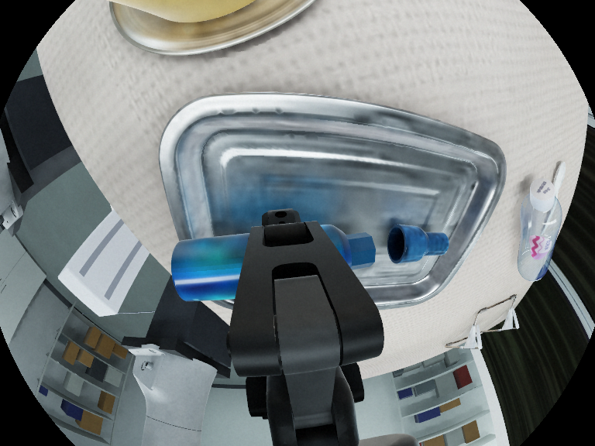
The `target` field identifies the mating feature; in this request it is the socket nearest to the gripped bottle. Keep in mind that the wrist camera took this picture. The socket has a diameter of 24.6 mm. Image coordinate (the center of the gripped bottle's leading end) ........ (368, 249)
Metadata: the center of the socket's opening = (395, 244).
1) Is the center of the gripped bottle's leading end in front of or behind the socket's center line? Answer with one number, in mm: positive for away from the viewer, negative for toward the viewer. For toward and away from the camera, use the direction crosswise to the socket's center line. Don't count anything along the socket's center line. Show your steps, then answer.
Leading end at (368, 249), socket at (395, 244)
Gap along the axis ≈ 24.5 mm
Pushed straight in, it lands at (399, 249)
Its miss has a component of 3.3 px toward the viewer
Scale that way ≈ 0.68 px/mm
Offset = 3.3 / 0.68 = 4.9 mm
Final answer: -4.9
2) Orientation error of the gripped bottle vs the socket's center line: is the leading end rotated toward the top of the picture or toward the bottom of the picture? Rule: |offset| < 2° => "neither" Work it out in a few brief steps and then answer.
Leading end at (368, 249)
50 mm back along its center line: (294, 260)
If it were straight, that would be at (293, 248)
The difference has a component of 11.9 px toward the bottom of the picture
At about 1.59 px/mm, that's 11.9 / 1.59 = 7.5 mm
Its tail end leans asin(7.5 / 50) = 9° that way, so its leading end points toward the top of the picture
Final answer: up
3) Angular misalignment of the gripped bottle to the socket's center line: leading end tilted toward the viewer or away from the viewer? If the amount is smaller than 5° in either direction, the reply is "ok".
ok
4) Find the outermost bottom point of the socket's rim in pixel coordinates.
(395, 261)
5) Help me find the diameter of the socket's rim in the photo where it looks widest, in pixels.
34 px
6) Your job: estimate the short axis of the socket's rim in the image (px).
16 px
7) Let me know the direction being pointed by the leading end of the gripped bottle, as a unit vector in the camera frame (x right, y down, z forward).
[0.99, -0.11, 0.13]
